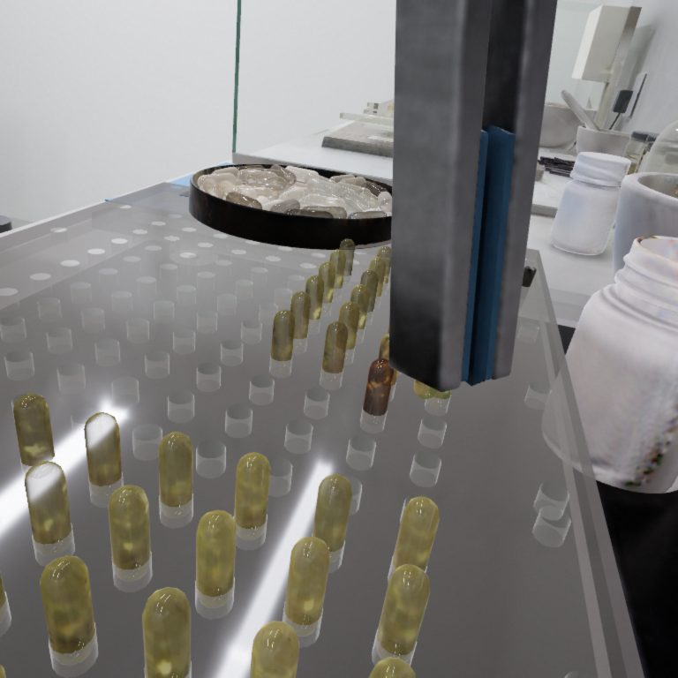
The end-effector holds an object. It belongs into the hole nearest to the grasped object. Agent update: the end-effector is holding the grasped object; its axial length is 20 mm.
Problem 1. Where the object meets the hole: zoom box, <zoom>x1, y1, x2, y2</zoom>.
<zoom>370, 350, 470, 450</zoom>
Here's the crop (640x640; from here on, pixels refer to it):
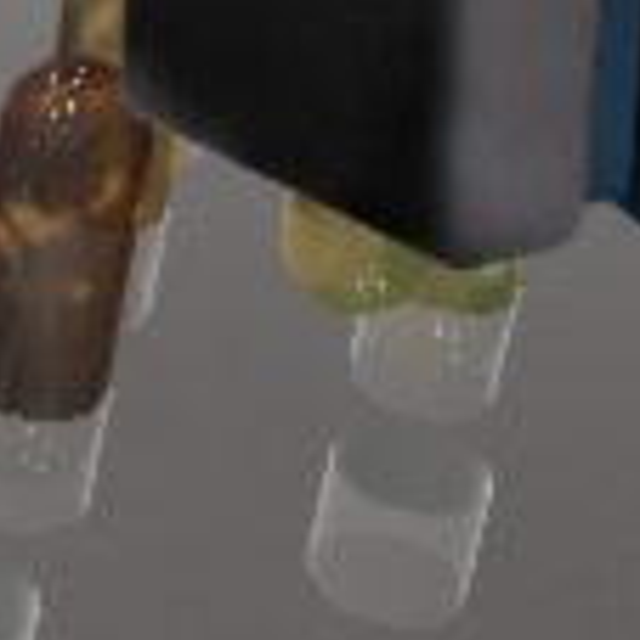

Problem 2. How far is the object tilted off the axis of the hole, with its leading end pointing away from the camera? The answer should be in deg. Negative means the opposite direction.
-0.2

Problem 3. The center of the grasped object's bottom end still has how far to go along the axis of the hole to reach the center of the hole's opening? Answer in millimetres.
5 mm

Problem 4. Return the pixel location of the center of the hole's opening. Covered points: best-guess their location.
[412, 466]

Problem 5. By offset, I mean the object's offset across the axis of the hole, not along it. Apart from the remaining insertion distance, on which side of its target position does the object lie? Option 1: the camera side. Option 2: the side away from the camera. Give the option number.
2

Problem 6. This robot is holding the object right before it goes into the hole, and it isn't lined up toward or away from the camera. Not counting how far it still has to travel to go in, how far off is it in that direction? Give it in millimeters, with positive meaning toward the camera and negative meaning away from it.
-3 mm

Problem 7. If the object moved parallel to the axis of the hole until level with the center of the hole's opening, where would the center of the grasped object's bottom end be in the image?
[323, 400]

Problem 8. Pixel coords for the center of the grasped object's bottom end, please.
[345, 303]

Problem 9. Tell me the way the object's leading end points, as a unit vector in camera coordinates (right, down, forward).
[-0.12, 0.89, 0.45]

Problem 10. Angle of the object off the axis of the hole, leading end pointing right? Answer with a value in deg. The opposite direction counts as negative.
0.2

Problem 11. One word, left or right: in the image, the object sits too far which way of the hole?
left

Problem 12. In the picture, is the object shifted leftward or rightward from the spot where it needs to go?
It's shifted leftward.

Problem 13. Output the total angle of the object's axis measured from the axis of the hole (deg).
0.3
